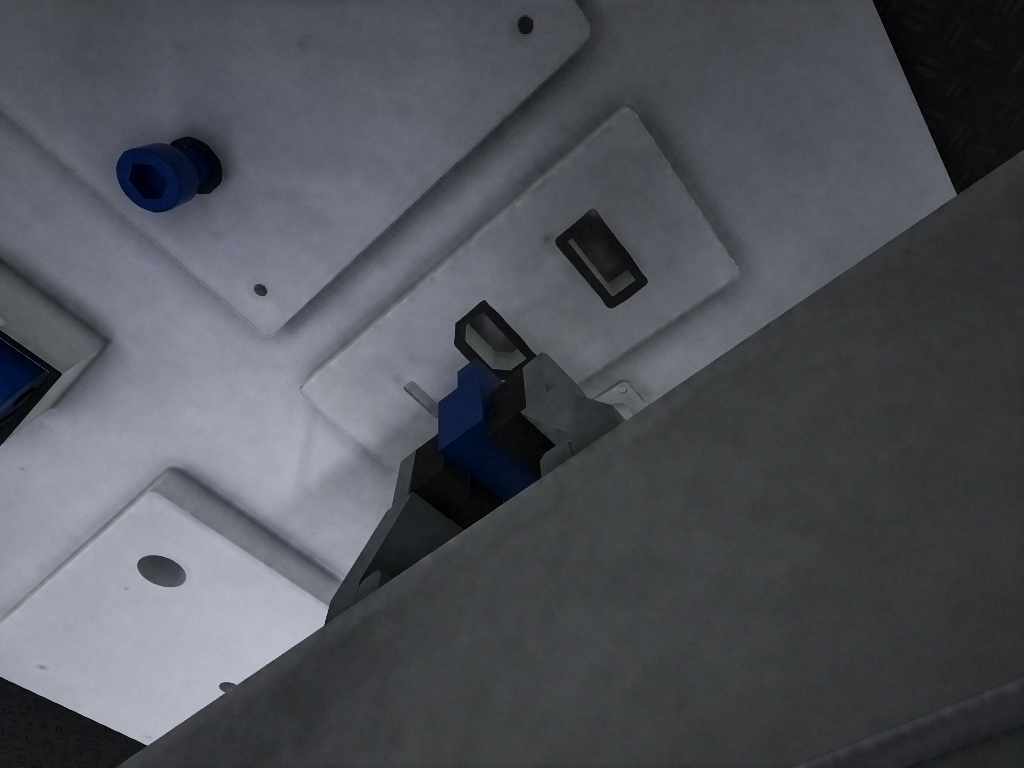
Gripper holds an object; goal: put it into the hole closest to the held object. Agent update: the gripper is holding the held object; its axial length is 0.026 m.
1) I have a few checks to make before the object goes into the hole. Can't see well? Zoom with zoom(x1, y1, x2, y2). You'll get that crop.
zoom(360, 250, 610, 500)
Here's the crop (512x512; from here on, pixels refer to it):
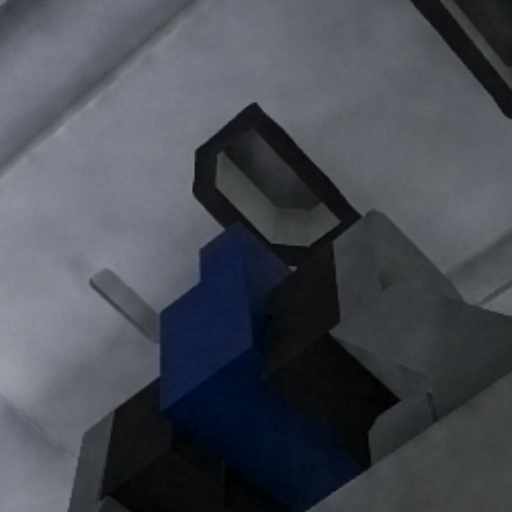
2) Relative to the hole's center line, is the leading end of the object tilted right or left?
Left
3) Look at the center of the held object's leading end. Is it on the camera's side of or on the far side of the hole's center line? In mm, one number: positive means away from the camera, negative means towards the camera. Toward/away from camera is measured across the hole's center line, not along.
0
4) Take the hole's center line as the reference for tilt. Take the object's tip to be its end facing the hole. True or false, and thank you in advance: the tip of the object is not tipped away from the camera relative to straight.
True
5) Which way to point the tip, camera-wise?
Away from the camera.
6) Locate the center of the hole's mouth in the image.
[270, 198]
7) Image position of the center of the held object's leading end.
[259, 282]
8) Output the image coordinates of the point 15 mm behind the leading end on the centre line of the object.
[269, 365]
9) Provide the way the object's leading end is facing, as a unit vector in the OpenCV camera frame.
[-0.11, -0.58, 0.81]
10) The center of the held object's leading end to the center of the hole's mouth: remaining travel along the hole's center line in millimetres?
22 mm
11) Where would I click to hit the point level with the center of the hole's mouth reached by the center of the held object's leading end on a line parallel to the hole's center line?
[271, 196]
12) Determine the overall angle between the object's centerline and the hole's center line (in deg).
9
